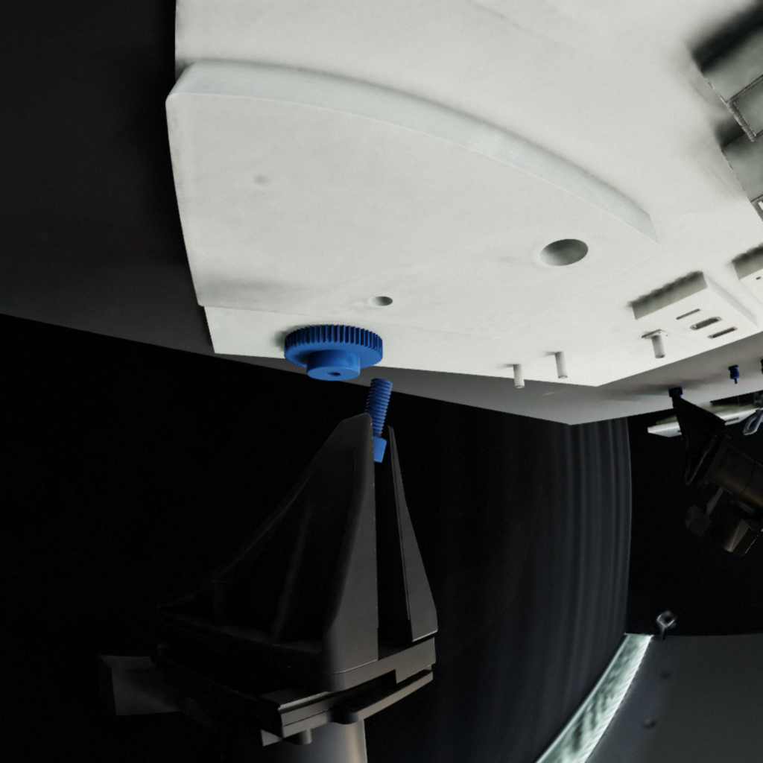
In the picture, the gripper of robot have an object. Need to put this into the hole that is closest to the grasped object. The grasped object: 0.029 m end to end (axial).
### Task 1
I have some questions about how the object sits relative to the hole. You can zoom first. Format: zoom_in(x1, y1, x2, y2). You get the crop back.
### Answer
zoom_in(270, 270, 480, 480)
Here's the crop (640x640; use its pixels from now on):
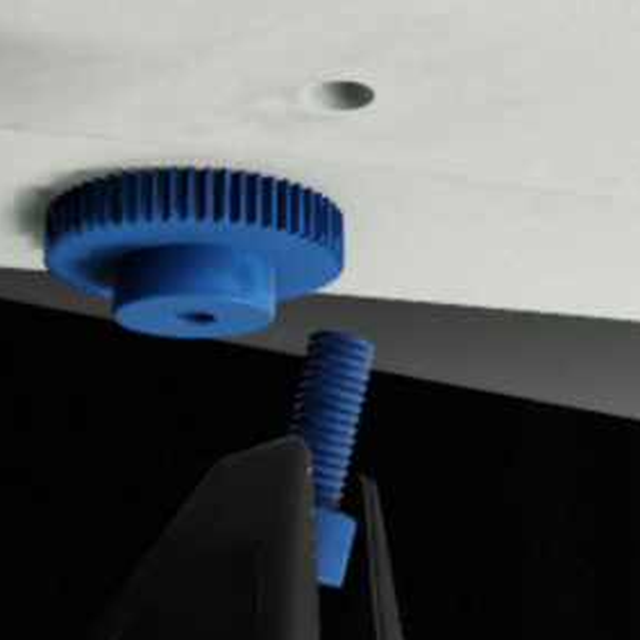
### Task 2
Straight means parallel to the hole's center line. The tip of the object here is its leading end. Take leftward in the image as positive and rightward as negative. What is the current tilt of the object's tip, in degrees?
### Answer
-14°
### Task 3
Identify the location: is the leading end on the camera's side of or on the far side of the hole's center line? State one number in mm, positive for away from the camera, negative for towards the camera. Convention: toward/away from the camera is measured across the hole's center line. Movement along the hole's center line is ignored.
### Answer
-5
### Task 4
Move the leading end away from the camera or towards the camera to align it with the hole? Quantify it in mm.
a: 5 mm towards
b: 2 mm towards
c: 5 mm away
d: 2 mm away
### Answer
c
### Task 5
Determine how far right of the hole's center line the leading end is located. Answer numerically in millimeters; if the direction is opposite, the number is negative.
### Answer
0
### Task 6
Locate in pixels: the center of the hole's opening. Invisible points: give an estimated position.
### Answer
(340, 97)
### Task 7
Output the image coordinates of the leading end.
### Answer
(342, 341)
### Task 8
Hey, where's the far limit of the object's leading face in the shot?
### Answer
(342, 349)
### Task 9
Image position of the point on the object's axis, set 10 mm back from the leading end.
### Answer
(323, 422)
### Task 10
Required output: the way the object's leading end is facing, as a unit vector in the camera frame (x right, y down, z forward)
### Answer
[0.23, -0.95, 0.23]
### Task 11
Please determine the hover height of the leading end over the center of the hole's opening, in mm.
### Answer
35
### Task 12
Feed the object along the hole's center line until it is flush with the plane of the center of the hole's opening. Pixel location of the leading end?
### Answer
(338, 80)
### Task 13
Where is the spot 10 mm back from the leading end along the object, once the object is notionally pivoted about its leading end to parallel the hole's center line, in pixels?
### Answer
(344, 424)
